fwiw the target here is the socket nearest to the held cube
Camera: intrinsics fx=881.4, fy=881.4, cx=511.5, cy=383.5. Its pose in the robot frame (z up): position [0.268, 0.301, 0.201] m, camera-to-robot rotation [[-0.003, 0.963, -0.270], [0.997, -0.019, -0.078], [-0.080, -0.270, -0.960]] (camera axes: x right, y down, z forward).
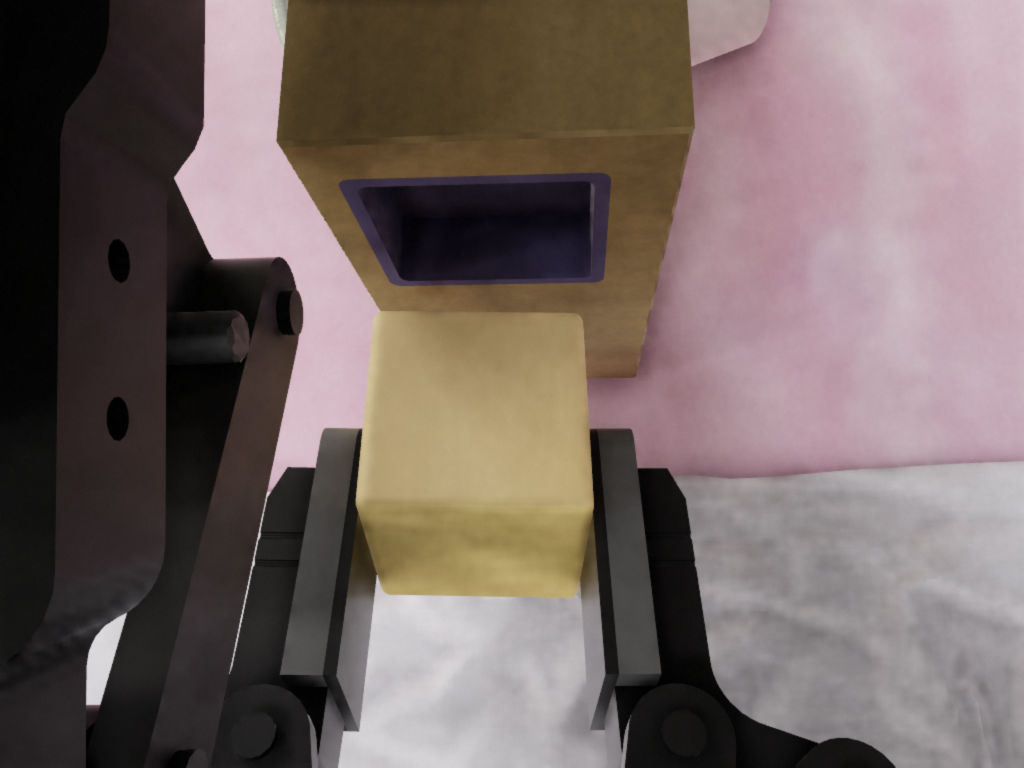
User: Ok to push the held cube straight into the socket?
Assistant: No. Swing the held cube's rear end 18° further from the camera, pivoting on its leading end. Roll it 5° anticlockwise, as seen from its rear end. Shift the held cube 0.7 mm to the right and 15.5 mm nearer to the camera. Then push it straight in.
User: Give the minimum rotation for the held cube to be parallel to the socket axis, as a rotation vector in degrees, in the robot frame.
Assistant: [0, 18, -2]
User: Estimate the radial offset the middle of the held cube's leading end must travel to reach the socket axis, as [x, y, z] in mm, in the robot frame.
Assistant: [0.0, 2.5, 15.3]
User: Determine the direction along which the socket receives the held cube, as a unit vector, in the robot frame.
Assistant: [-1.00, 0.00, 0.00]
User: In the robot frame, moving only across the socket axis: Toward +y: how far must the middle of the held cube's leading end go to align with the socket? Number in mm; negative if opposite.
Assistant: 2.5
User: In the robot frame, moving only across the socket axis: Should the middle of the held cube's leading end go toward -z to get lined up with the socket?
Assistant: no
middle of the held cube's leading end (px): [480, 369]
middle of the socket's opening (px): [486, 237]
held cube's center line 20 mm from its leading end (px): [478, 477]
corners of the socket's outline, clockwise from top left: [355, 187], [595, 180], [591, 277], [402, 281]
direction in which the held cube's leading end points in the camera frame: [0.00, -0.83, 0.56]
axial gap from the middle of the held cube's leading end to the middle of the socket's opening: 16.3 mm
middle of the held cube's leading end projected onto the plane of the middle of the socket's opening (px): [481, 277]
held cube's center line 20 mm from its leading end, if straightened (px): [478, 490]
